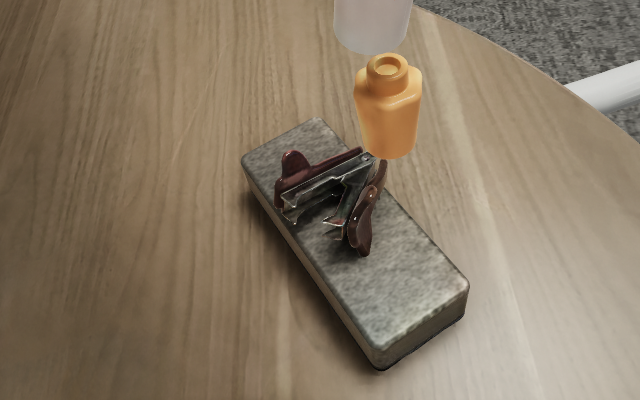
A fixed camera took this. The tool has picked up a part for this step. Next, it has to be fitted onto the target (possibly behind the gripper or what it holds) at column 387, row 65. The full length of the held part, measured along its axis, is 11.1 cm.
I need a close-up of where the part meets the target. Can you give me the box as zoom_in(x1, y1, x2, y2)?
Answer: zoom_in(270, 0, 420, 150)
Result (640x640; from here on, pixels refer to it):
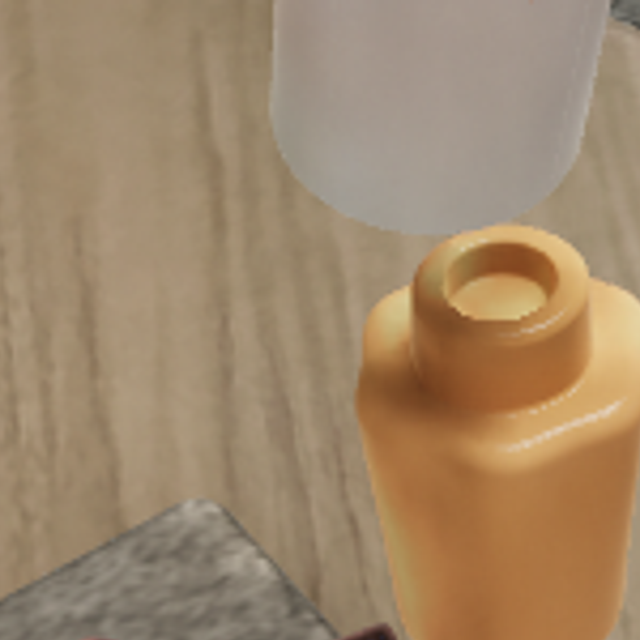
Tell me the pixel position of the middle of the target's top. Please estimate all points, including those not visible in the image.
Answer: (499, 279)
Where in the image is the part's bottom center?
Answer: (426, 116)
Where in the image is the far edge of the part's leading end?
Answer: (425, 1)
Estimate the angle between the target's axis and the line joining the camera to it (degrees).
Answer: 48
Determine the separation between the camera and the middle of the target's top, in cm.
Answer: 14.7 cm
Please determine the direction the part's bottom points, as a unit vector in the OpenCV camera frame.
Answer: [-0.01, 0.44, 0.90]
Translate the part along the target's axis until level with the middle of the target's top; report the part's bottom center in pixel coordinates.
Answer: (436, 287)
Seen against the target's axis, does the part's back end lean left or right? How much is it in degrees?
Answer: 8° right
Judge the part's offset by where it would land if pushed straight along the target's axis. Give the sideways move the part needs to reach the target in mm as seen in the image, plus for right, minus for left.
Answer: +4 mm
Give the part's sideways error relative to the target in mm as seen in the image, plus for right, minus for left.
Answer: -4 mm
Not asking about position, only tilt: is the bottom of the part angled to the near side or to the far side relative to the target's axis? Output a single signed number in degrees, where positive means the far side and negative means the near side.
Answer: 9
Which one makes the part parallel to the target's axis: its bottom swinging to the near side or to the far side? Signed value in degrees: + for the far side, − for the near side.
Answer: -9
